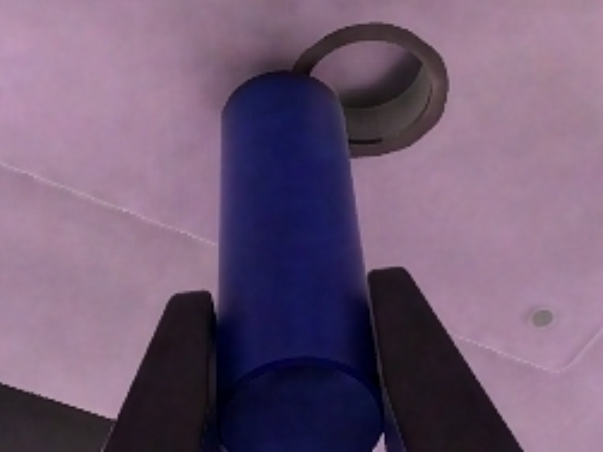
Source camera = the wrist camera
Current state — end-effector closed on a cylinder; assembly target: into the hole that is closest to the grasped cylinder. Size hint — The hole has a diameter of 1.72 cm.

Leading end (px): (282, 121)
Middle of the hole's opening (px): (367, 93)
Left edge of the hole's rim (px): (303, 101)
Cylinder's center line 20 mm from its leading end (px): (287, 219)
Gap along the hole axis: 2.8 mm
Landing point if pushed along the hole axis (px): (281, 107)
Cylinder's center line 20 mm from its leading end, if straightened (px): (289, 230)

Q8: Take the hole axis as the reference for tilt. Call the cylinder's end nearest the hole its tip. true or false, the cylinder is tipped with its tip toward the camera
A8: false

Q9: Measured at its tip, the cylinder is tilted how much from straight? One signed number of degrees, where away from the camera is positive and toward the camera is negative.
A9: +4°

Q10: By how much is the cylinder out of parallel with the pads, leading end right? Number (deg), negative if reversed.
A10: 1
